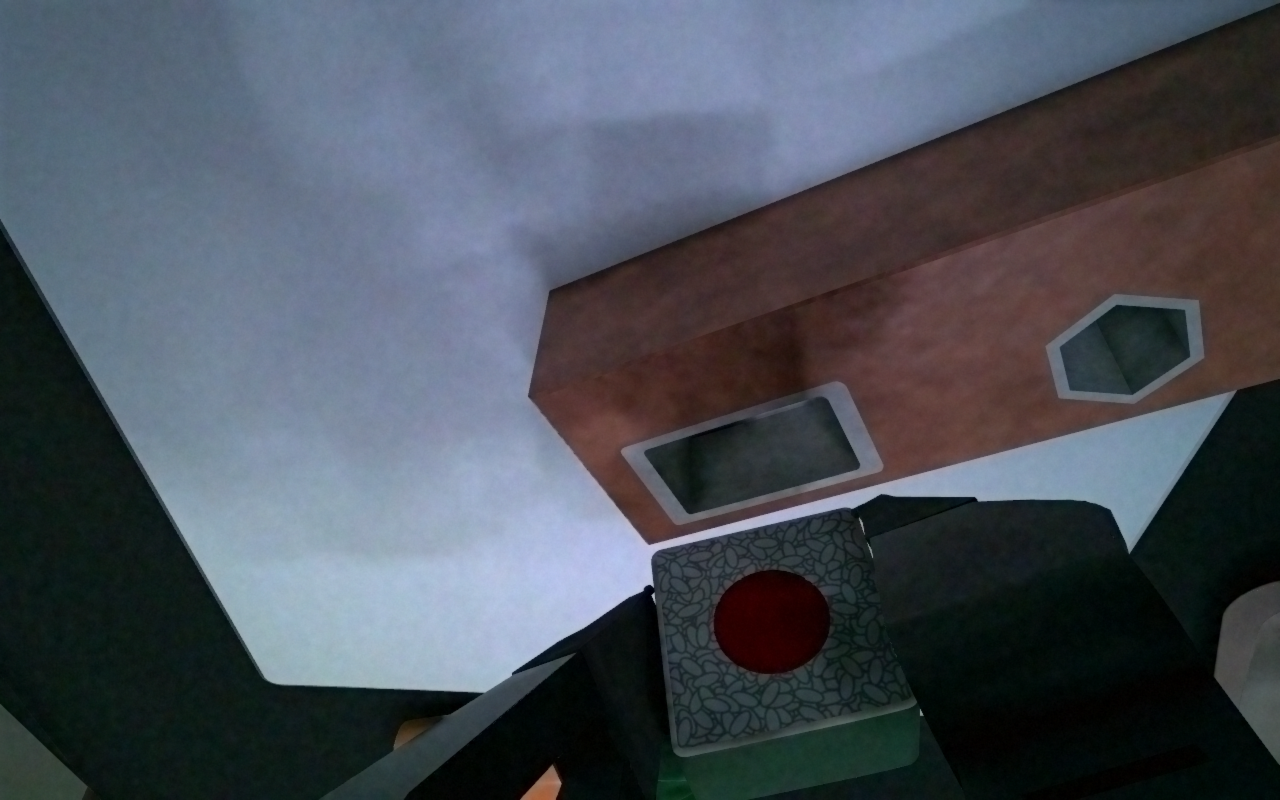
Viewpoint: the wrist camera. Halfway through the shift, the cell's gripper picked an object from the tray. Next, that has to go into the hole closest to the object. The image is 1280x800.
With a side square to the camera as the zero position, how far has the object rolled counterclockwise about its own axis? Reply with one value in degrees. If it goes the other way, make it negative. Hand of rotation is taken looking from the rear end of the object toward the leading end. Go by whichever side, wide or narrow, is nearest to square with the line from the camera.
-0.9

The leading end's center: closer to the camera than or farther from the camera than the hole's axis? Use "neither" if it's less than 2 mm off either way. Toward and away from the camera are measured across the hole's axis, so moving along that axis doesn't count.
neither

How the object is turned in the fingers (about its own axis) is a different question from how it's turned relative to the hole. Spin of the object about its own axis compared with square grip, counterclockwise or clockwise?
clockwise

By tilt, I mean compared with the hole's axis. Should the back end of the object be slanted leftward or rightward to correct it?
It should be slanted leftward.

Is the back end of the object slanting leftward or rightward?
It slants rightward.

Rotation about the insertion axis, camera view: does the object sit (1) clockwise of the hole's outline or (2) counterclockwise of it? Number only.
1

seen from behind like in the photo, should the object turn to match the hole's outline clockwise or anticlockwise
anticlockwise

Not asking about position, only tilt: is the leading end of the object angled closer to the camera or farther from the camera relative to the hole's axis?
closer

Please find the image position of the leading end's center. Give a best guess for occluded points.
[757, 557]

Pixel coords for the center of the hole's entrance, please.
[751, 459]

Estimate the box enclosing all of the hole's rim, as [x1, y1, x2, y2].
[641, 394, 862, 515]

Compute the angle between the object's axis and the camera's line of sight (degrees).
56.8°

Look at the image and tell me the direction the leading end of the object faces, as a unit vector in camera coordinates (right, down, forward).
[-0.12, -0.70, 0.70]

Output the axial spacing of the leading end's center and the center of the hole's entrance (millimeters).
24.1 mm

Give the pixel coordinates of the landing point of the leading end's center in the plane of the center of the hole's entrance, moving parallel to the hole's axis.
[752, 459]

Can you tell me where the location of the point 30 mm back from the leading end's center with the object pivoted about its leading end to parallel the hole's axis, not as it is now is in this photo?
[765, 714]

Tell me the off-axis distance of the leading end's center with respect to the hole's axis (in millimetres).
0.1 mm

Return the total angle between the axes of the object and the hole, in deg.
9.6°
